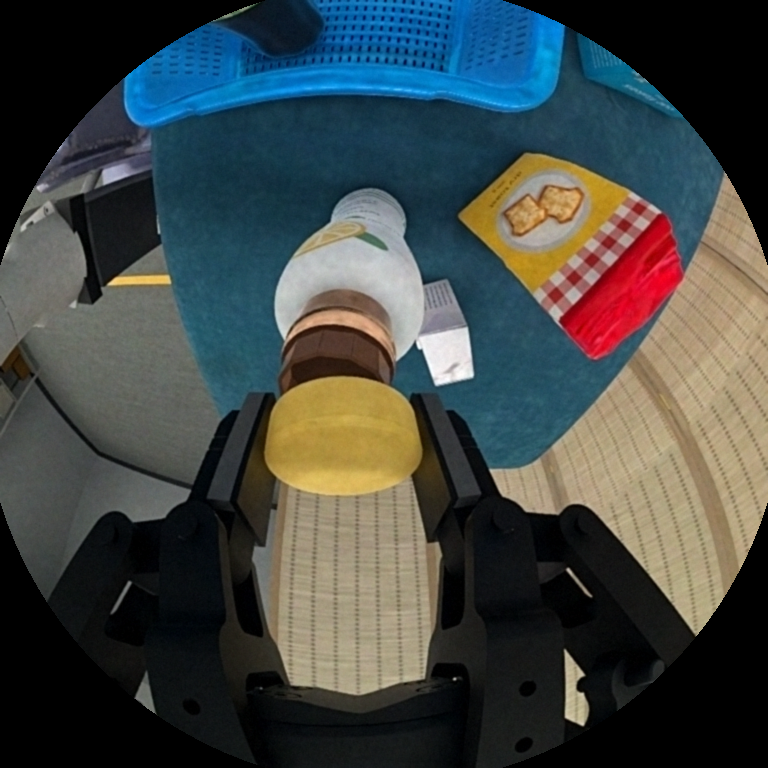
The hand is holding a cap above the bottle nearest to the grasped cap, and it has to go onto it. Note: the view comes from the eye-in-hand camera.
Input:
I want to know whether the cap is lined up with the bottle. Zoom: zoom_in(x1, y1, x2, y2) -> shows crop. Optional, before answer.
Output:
zoom_in(160, 260, 430, 530)
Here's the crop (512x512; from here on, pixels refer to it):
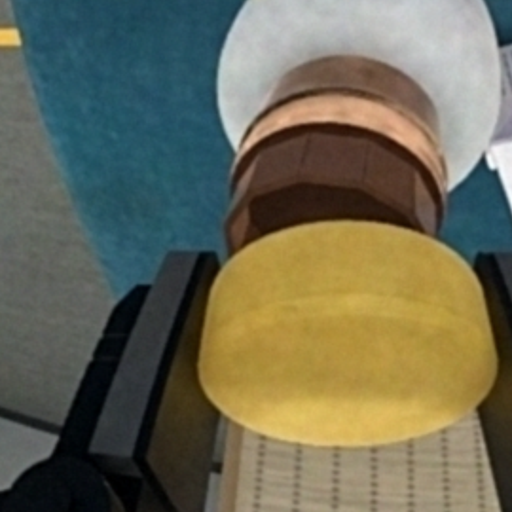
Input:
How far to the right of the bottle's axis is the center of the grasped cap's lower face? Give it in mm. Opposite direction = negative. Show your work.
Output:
Leading end at (346, 313), bottle at (326, 256)
Gap along the axis ≈ 10.5 mm
Pushed straight on, it lands at (353, 259)
Its miss has a component of 26.4 px right
Scale that way ≈ 6.22 px/mm
Offset = 26.4 / 6.22 = 4.2 mm
Answer: 4.2
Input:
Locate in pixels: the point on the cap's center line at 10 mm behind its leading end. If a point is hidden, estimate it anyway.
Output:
(348, 372)
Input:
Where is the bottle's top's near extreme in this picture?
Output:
(337, 176)
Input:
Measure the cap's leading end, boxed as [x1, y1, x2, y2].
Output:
[210, 215, 481, 378]
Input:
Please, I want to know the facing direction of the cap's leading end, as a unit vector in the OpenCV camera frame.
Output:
[-0.11, -0.72, 0.69]
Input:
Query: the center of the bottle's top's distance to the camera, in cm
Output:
8.5 cm
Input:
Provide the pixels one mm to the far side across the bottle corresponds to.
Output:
4.0
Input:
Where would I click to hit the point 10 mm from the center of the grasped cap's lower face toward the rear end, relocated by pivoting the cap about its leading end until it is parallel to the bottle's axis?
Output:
(339, 373)
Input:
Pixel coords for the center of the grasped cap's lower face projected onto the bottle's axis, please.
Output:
(318, 310)
